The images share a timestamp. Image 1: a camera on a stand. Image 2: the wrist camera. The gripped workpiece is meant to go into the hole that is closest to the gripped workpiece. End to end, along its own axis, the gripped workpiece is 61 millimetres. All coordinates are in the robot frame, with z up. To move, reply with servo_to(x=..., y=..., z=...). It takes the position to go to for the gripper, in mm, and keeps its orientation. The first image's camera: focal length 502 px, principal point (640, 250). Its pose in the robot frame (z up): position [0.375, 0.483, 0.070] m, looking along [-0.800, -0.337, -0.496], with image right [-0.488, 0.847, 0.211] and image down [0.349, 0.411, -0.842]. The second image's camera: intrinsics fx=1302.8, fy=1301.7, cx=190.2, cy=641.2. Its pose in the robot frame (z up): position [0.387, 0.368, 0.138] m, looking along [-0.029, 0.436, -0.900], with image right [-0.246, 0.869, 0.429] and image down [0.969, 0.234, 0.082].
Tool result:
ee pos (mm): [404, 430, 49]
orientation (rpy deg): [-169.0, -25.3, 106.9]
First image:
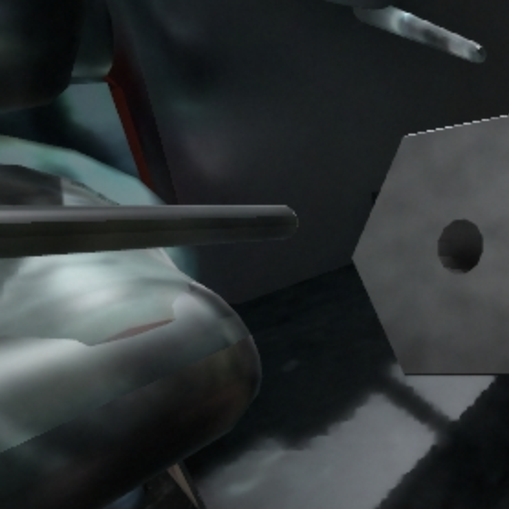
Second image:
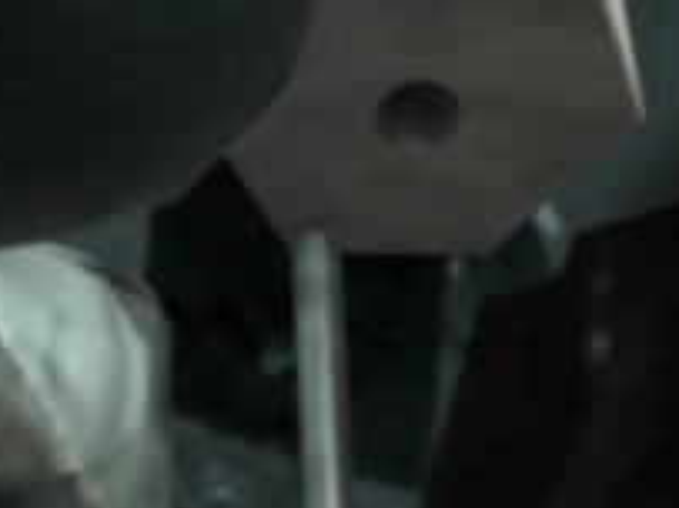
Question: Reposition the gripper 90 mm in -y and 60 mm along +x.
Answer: servo_to(x=464, y=340, z=49)
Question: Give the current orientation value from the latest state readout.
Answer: [-169.0, -25.3, 106.9]
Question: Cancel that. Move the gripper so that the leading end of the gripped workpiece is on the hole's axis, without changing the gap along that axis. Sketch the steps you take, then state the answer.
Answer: Now at [404, 430, 49]
Move by [-1, 11, 3]
x: 404 - 1 = 403
y: 430 + 11 = 441
z: 49 + 3 = 52
So: servo_to(x=403, y=441, z=52)
